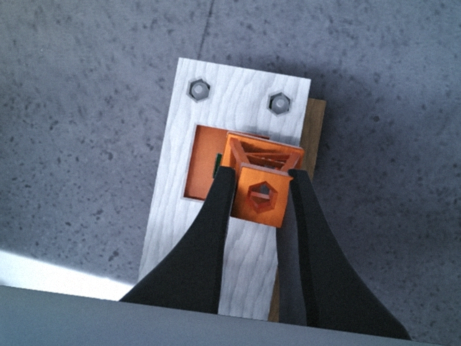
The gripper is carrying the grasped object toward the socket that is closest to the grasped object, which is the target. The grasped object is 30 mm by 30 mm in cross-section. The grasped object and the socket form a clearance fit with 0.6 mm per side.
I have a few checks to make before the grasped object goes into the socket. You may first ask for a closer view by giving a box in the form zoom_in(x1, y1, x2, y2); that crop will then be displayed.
zoom_in(120, 10, 380, 270)
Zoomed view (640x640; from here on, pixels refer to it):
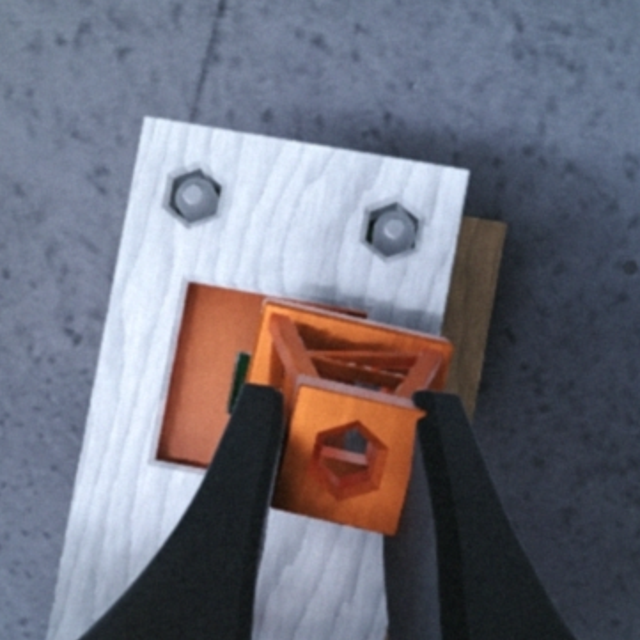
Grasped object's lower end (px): (334, 407)
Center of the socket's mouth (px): (260, 386)
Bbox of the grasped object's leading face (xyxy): [223, 295, 448, 516]
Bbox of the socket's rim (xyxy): [150, 276, 371, 497]
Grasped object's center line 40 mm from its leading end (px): (347, 459)
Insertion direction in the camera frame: [0.06, 0.04, 1.00]
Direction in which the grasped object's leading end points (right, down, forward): [0.01, -0.16, 0.99]
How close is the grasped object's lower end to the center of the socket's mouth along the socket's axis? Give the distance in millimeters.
Can't tell exactly from nearly end-on: about 2 to 24 mm. A look from the side would help.
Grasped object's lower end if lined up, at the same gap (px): (256, 383)
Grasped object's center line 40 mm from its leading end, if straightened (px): (330, 396)
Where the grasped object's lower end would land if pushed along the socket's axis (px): (335, 409)
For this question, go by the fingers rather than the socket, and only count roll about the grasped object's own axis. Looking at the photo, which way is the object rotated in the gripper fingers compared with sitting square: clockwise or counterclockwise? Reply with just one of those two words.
clockwise
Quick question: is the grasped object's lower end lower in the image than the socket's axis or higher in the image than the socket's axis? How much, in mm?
Lower, 3.9 mm
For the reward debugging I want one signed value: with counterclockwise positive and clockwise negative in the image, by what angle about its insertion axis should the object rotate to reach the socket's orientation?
3°
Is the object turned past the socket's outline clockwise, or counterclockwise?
clockwise
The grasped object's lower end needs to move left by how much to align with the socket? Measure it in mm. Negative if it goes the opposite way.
12.6
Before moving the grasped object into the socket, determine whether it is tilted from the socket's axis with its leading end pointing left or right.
Left
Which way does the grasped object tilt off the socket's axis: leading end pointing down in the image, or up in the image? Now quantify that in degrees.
Up, 12°
